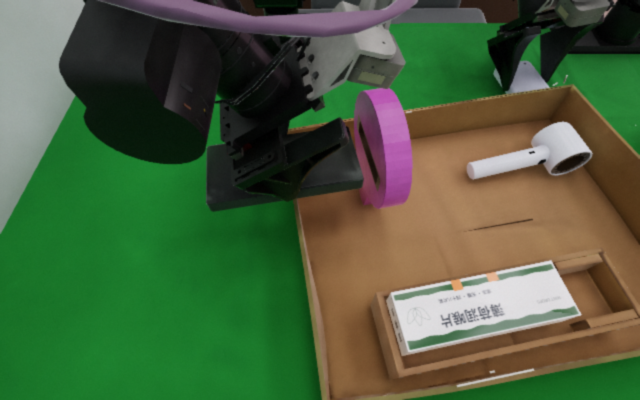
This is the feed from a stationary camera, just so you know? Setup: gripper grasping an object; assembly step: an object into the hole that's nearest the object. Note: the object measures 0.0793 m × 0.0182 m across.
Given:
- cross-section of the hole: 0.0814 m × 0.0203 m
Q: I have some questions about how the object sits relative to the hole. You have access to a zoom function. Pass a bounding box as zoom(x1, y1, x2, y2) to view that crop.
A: zoom(150, 0, 410, 260)
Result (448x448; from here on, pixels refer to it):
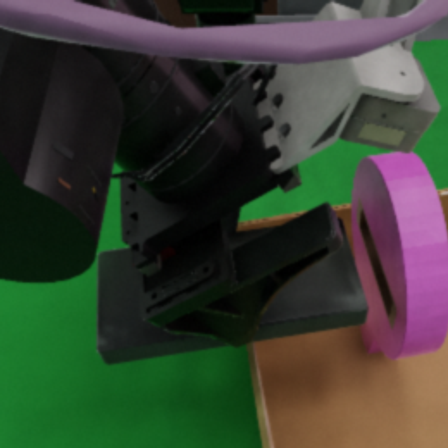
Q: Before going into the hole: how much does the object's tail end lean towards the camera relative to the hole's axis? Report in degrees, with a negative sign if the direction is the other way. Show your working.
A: If it were straight, the object would be seen about 79° from end-on
It's seen about 79° from end-on
Its tail end leans 79 - 79 = 0°
Answer: 0
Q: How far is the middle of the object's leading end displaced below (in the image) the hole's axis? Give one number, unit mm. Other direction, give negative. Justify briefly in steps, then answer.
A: Leading end at x=354, y=268, hole at x=374, y=261
Gap along the axis ≈ 17.4 mm
Pushed straight in, it lands at x=380, y=263
Its miss has a component of 3.8 px down in the image
Scale that way ≈ 1.53 px/mm
Offset = 3.8 / 1.53 = 2.5 mm
Answer: 2.5
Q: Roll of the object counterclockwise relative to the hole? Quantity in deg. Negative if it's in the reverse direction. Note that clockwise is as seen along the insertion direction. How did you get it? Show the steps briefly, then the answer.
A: Across its leading end, its midline runs from x=341, y=225 to x=368, y=316
Matched to the hole, that would run from x=341, y=223 to x=368, y=317
So it's rolled about 2° counterclockwise
Answer: 2
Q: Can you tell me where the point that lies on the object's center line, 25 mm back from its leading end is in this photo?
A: x=316, y=273
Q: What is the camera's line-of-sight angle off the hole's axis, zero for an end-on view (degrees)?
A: 77
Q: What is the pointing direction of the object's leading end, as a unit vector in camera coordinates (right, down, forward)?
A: [0.99, -0.16, 0.07]
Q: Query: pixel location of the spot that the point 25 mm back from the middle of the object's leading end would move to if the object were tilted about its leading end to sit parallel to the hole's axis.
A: x=316, y=274
